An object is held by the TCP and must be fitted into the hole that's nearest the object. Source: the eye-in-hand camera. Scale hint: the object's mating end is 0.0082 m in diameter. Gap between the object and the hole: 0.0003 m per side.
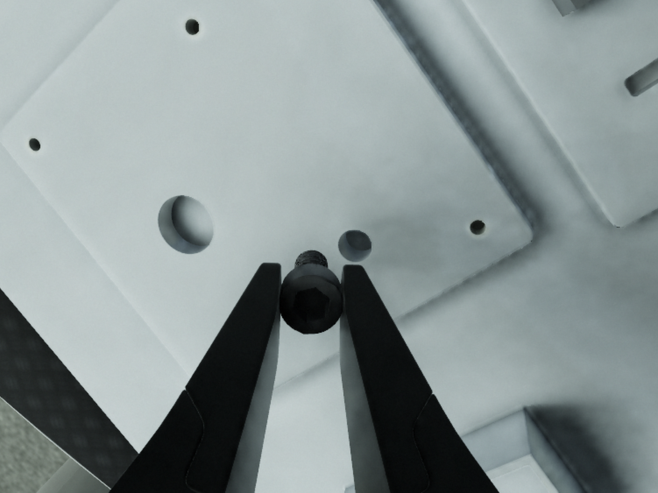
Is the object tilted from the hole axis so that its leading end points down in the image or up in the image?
Down
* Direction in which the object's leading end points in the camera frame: [-0.03, -0.24, 0.97]
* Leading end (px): (311,265)
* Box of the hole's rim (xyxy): [338, 230, 371, 261]
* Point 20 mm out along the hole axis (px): (338,272)
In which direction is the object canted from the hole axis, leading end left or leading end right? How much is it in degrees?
15° left
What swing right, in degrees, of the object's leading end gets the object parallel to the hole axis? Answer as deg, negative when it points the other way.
15
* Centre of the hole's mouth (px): (354,246)
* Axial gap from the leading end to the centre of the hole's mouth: 11.8 mm
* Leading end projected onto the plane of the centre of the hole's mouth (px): (322,250)
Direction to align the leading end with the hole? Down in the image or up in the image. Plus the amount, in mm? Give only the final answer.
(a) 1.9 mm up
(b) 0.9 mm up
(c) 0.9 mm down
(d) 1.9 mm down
a
